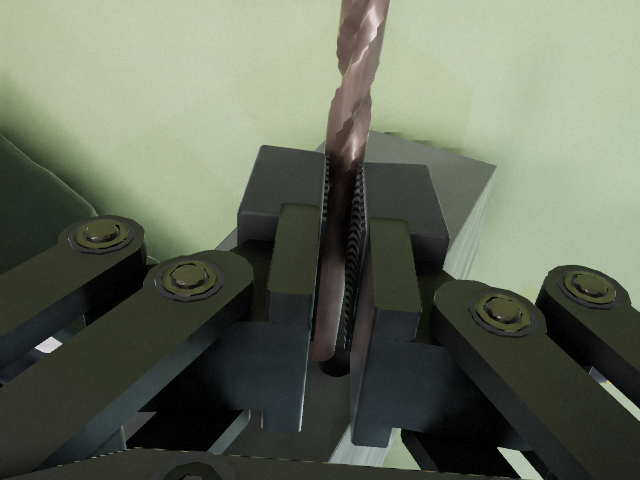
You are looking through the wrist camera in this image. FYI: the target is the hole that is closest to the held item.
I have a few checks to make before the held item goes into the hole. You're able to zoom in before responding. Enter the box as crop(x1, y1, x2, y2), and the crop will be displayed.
crop(200, 170, 450, 420)
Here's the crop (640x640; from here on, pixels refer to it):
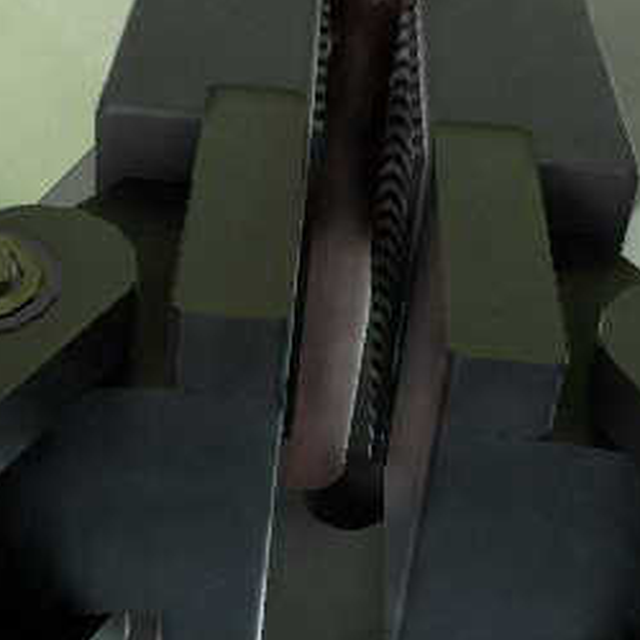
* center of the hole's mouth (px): [349, 489]
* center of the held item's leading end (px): [302, 459]
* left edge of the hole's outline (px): [301, 488]
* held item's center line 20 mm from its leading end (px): [338, 198]
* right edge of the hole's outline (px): [398, 490]
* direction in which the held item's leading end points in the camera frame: [-0.10, 0.82, 0.56]
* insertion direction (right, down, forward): [0.00, 0.74, 0.67]
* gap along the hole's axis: 1.8 mm
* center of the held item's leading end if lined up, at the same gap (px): [350, 472]
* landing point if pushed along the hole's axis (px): [302, 476]
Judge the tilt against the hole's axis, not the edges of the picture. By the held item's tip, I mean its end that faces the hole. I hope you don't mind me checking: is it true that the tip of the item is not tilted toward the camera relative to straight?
No
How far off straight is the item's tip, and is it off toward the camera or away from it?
8°, toward the camera
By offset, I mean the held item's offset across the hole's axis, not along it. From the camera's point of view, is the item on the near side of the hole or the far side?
The far side.
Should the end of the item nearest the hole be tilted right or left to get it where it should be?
right
